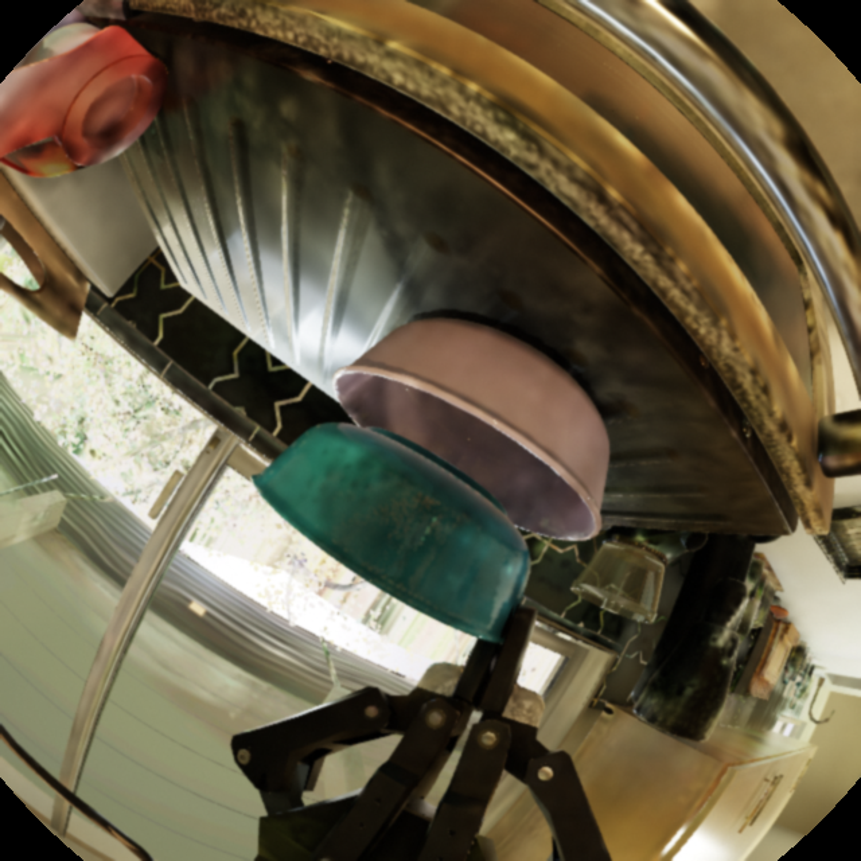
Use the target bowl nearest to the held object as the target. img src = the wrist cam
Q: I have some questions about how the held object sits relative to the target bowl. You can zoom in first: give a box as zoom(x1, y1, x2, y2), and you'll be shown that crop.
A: zoom(120, 240, 650, 770)
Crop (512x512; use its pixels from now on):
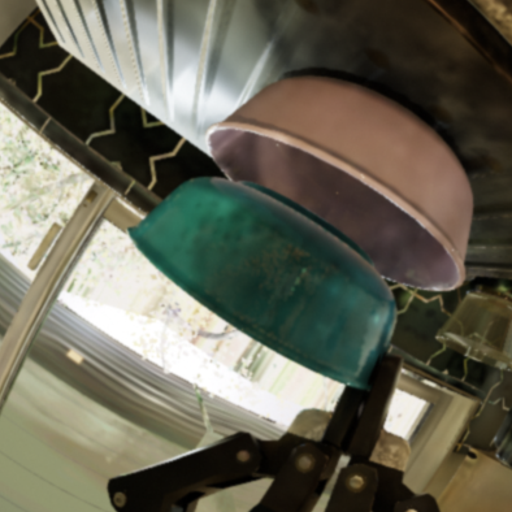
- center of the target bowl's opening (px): (325, 220)
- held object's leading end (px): (304, 227)
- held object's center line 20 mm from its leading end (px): (278, 268)
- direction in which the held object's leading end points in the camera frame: [0.53, -0.81, 0.27]
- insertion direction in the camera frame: [0.51, -0.81, 0.28]
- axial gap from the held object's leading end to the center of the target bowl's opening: 5.6 mm
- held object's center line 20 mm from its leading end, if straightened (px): (279, 268)
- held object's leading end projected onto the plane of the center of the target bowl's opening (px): (311, 216)
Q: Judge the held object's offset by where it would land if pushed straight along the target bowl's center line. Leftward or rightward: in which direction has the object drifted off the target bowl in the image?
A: Leftward
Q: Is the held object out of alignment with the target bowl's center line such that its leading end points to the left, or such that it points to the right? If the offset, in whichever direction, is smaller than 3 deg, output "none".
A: none
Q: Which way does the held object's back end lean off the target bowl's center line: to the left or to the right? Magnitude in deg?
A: left, 1.2 deg
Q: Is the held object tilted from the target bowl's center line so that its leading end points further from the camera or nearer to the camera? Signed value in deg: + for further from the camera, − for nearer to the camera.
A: -1.0
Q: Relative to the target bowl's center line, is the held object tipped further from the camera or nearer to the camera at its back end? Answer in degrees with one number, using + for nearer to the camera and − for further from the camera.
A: -1.0
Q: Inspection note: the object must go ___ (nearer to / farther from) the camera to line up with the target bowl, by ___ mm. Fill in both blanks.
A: Nearer to, 7.6 mm
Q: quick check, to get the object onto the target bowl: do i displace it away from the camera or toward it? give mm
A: toward the camera, 7.6 mm
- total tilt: 1.5 deg
